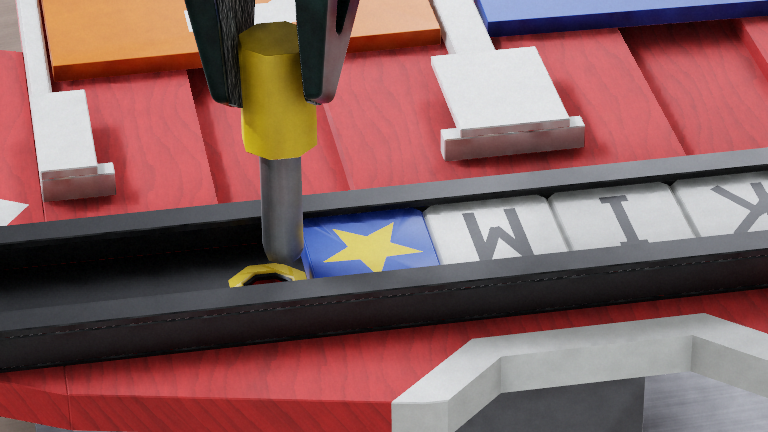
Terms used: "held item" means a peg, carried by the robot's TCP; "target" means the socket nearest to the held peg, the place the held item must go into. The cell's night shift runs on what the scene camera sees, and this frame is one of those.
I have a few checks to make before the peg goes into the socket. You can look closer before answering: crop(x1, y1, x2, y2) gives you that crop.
crop(180, 130, 420, 370)
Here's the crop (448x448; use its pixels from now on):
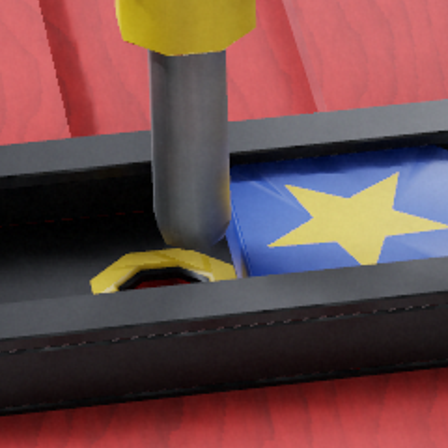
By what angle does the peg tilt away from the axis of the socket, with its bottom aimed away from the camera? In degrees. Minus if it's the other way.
-1
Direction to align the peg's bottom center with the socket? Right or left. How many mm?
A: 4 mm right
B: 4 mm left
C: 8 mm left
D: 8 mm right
B
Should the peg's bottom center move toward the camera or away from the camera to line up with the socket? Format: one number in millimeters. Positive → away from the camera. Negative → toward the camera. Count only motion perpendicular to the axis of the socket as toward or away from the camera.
3
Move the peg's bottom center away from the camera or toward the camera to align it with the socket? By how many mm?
away, 3 mm
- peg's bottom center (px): [193, 235]
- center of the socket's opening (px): [165, 289]
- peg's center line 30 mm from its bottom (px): [185, 22]
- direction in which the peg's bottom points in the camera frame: [0.01, 0.86, 0.51]
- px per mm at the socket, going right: 8.1
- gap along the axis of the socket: 10 mm
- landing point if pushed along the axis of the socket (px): [195, 301]
